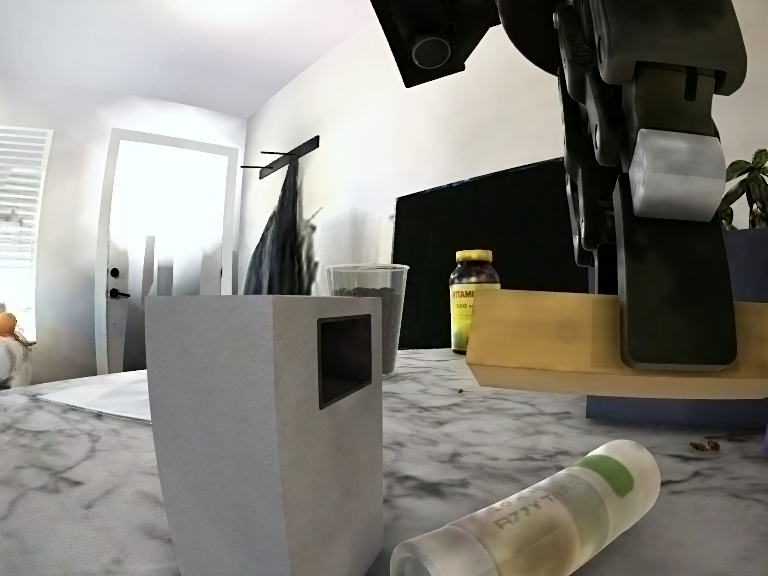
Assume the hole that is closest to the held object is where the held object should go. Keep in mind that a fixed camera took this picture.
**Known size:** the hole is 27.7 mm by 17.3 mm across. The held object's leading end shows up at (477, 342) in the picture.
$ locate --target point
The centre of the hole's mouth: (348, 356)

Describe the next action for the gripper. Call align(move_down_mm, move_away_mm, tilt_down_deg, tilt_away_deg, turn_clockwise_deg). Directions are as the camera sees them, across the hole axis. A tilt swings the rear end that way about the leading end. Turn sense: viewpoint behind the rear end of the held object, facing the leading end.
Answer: align(3.8, 2.8, -4, 2, -21)
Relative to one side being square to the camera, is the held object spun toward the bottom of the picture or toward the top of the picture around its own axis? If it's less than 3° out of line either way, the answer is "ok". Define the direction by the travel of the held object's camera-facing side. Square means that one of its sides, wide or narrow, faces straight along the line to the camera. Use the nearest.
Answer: Up
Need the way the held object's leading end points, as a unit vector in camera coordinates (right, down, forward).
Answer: [-0.93, -0.05, 0.37]
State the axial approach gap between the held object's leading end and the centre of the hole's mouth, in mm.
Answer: 30
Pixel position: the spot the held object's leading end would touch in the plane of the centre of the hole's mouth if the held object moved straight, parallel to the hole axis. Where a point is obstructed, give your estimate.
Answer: (344, 339)
